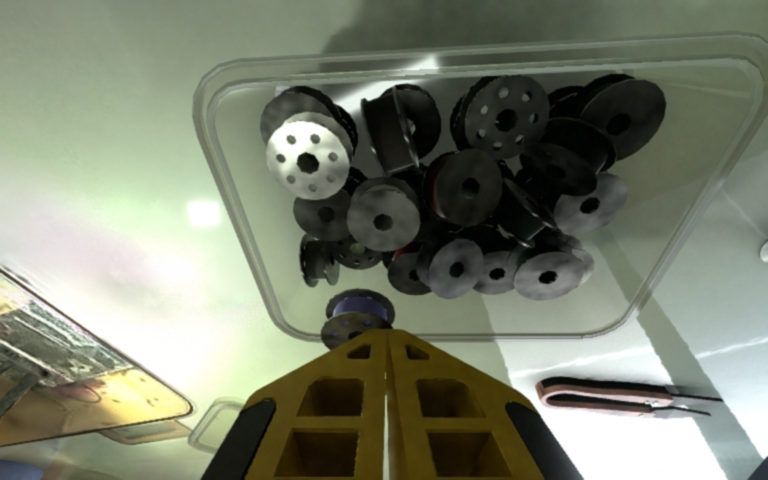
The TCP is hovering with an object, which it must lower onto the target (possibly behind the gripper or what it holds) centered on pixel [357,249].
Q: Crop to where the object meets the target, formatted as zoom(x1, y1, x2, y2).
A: zoom(280, 180, 470, 370)
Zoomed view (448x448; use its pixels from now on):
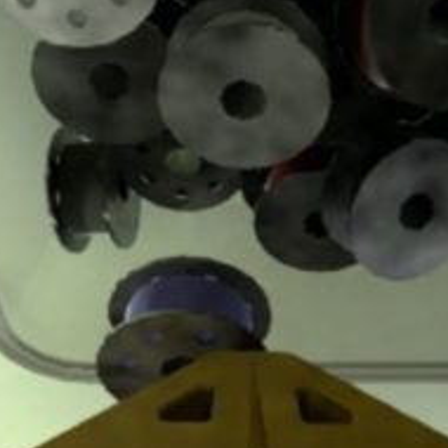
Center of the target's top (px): (182, 162)
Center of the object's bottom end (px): (190, 313)
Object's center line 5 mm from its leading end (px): (186, 345)
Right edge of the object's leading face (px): (271, 323)
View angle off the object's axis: 50°
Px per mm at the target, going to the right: 6.3
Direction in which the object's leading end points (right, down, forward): [0.02, -0.59, 0.80]
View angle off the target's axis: 39°
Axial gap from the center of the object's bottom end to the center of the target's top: 29.9 mm
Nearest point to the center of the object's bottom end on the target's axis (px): (159, 307)
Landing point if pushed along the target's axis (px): (207, 168)
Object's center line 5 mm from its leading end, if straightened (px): (186, 345)
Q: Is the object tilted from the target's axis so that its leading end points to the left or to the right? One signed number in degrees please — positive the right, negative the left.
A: -1
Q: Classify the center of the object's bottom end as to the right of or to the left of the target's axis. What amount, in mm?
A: Right, 4.0 mm
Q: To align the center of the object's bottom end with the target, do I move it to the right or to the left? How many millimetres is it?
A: Left, 4.0 mm
